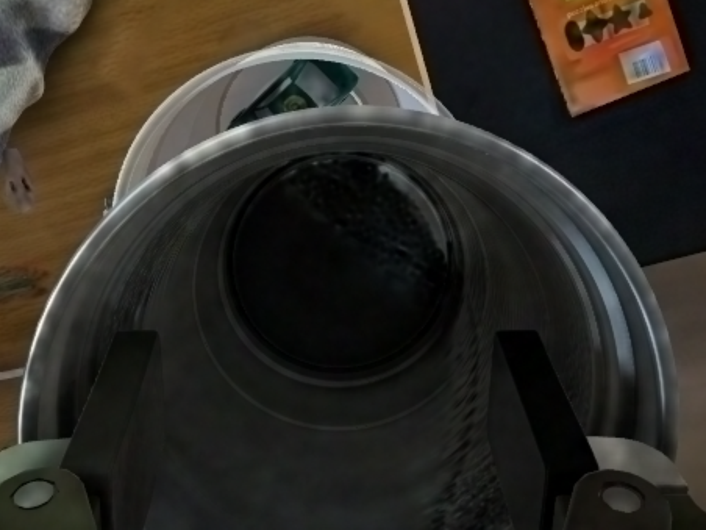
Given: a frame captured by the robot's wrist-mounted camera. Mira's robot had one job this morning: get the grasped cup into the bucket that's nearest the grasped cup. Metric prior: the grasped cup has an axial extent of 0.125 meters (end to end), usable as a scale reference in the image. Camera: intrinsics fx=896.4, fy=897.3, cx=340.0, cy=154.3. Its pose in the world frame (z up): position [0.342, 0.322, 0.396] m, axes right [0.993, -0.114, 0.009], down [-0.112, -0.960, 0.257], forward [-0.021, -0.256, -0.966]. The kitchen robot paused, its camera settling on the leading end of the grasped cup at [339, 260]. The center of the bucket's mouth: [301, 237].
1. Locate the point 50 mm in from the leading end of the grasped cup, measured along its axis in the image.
[344, 304]

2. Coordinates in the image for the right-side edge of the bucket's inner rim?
[482, 243]

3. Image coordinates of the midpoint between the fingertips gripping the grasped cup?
[328, 367]

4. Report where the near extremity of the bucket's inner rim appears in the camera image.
[307, 56]

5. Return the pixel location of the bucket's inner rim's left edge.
[119, 230]

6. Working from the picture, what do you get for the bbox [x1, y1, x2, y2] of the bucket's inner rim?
[121, 59, 482, 399]

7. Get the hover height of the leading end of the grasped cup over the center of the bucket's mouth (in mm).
18.3 mm

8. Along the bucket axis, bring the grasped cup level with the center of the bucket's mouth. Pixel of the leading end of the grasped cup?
[338, 237]

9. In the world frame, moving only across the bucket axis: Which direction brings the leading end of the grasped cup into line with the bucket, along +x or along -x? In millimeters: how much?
-x, 11.1 mm

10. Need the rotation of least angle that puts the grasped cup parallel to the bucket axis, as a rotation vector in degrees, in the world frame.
[10, -2, 0]

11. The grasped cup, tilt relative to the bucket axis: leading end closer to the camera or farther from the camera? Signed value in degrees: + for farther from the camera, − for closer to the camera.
10

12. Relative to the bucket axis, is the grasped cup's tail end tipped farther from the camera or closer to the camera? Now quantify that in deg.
closer, 10 degrees

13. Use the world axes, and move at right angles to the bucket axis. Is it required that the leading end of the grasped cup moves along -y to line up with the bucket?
no

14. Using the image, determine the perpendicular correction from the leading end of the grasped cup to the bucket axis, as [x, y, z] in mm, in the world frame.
[-11.1, 1.5, 0.0]

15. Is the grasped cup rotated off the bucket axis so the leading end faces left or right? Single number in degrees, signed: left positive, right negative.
0
